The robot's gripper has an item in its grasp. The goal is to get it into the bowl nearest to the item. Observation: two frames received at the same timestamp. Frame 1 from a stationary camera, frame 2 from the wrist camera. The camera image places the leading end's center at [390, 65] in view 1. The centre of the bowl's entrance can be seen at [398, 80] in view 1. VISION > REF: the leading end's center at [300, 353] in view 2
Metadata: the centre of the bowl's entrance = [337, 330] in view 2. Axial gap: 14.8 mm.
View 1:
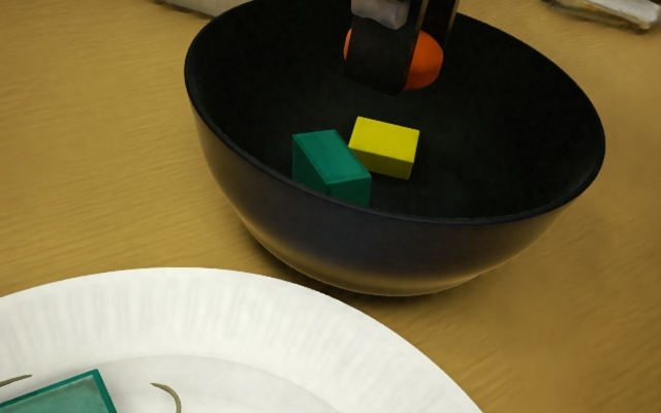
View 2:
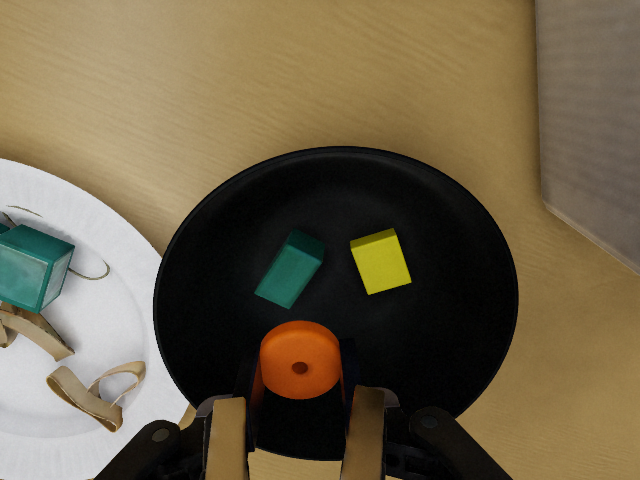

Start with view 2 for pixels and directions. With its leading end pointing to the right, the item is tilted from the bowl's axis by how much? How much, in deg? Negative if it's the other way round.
0
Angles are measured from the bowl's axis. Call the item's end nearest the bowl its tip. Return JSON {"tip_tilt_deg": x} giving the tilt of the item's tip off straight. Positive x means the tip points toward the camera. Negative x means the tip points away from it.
{"tip_tilt_deg": 2}
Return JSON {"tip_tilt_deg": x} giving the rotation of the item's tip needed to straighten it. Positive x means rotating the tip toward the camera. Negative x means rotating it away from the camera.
{"tip_tilt_deg": -2}
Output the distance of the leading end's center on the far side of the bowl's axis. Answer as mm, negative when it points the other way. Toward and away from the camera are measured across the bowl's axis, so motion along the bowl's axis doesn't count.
+0.6
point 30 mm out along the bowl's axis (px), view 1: [415, 12]
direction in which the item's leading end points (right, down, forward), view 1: [-0.18, 0.73, 0.66]
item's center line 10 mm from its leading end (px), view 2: [299, 368]
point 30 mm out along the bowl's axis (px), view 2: [343, 372]
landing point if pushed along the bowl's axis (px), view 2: [300, 333]
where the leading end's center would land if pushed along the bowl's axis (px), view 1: [382, 98]
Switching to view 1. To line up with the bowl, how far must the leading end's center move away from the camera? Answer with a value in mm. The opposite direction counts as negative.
+17.0
